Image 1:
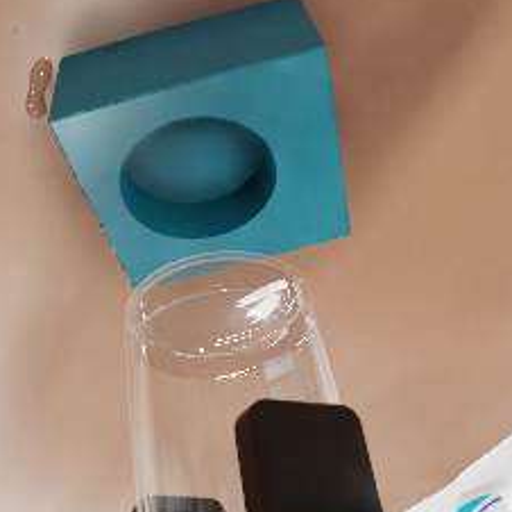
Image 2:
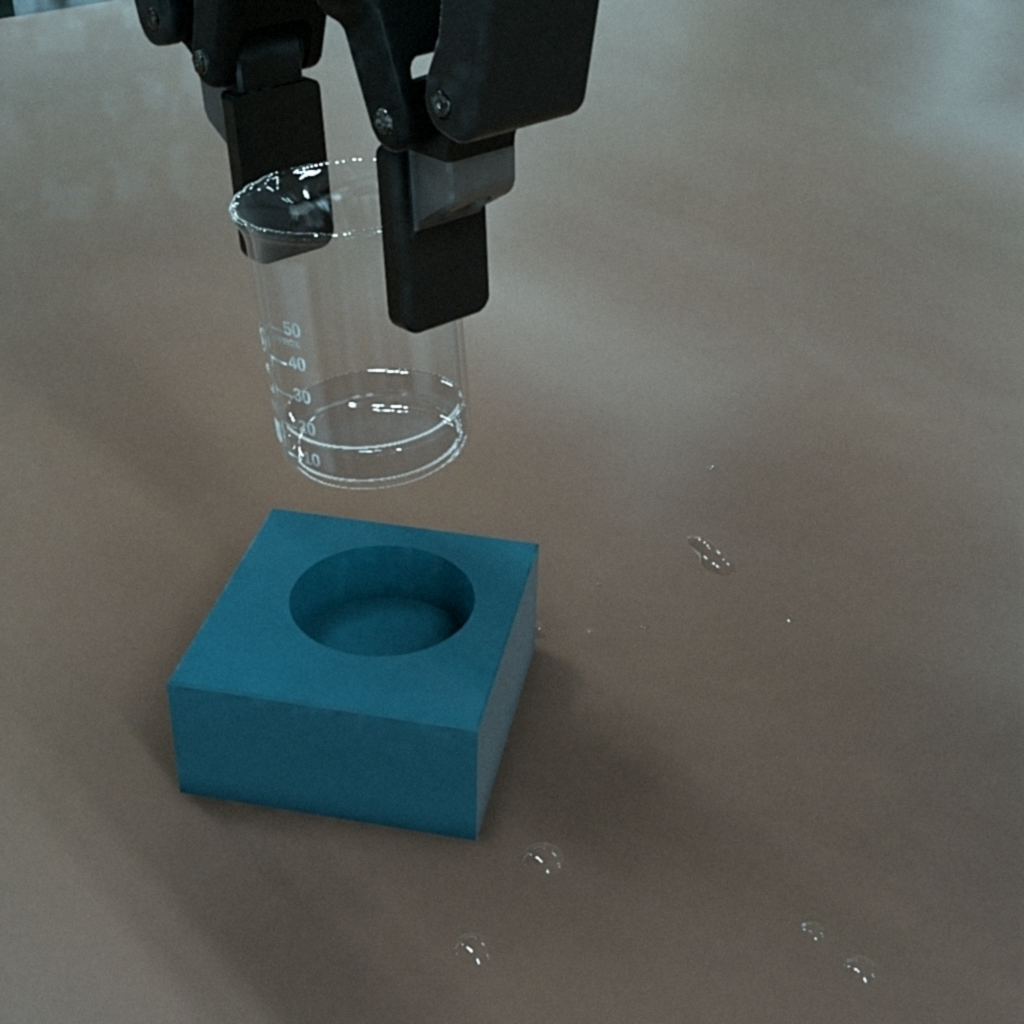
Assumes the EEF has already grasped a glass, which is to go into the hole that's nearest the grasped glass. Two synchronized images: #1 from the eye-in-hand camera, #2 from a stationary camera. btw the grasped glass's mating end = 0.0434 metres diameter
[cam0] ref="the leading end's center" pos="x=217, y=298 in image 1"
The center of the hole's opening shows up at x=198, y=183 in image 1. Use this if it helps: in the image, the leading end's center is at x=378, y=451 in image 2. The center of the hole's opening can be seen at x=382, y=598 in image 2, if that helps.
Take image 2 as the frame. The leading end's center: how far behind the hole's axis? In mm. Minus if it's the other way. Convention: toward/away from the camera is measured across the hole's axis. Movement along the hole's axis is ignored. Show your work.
Image 2: leading end at x=378, y=451, hole at x=382, y=598
Image 1: leading end at x=217, y=298, hole at x=198, y=183
Let g be the gap along the axis, d the offset away from image 2's camera, and s the offset to the right in image 2
s ≈ 0.0 mm
In image 2 it looks 33.2 mm out along the axis: 0.8 g + 0.6 d = 33.2
In image 1 it looks 0.0 mm across the axis (right is positive): -0.91 d - 0.41 s = 0.0
Solving: g = 41.5 mm, d = 0.0 mm
So: 0.0

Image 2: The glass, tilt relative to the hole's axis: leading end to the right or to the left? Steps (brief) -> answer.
Leading end at x=378, y=451
50 mm back along its center line: x=351, y=241
If it were straight, that would be at x=373, y=245
The difference has a component of 21.6 px to the left
At about 4.8 px/mm, that's 21.6 / 4.8 = 4.5 mm
Its back end leans asin(4.5 / 50) = 5° that way, so its leading end points to the right
So: right

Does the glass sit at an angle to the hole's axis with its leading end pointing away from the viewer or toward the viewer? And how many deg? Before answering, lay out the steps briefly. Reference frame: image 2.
Leading end at x=378, y=451
50 mm back along its center line: x=351, y=241
If it were straight, that would be at x=373, y=245
The difference has a component of 5.9 px away from the viewer
At about 1.95 px/mm, that's 5.9 / 1.95 = 3.0 mm
Its back end leans asin(3.0 / 50) = 3° that way, so its leading end points toward the viewer
So: toward, 3°
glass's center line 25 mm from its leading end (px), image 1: x=232, y=397
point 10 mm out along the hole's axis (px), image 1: x=202, y=207
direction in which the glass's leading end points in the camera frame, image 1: [-0.18, -0.71, 0.68]
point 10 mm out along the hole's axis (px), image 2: x=381, y=564
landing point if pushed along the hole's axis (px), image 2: x=382, y=598
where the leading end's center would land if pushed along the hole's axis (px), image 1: x=198, y=183
